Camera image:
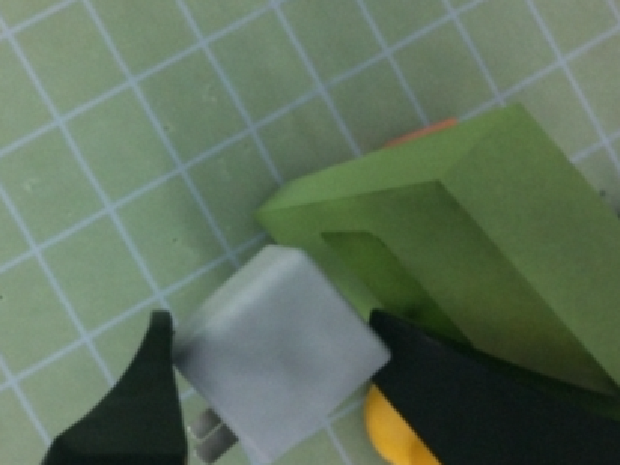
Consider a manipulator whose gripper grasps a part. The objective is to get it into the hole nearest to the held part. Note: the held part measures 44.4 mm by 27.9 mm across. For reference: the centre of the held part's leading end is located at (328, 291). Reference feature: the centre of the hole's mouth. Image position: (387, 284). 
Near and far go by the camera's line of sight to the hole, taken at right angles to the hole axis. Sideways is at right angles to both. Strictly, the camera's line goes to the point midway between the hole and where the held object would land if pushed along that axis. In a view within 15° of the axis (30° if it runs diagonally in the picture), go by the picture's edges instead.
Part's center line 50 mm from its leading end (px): (215, 391)
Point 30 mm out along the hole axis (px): (320, 348)
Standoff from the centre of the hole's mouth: 14.4 mm
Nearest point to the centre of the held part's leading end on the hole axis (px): (355, 315)
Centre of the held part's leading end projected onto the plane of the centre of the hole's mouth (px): (359, 262)
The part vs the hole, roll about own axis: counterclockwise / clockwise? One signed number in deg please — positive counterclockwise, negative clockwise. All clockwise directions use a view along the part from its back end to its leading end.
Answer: 0
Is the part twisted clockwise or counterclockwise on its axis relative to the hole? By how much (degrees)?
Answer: 0°
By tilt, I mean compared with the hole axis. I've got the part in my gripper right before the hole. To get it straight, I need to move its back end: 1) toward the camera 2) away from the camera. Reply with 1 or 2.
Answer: 1
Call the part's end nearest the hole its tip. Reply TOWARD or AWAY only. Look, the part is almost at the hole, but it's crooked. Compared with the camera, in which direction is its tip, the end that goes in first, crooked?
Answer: TOWARD
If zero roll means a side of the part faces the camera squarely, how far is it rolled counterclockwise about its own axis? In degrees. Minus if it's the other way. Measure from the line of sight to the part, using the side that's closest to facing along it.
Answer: -27
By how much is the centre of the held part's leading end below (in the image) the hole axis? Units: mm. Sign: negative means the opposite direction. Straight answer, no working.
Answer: -10.3
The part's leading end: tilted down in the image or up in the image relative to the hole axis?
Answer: Down
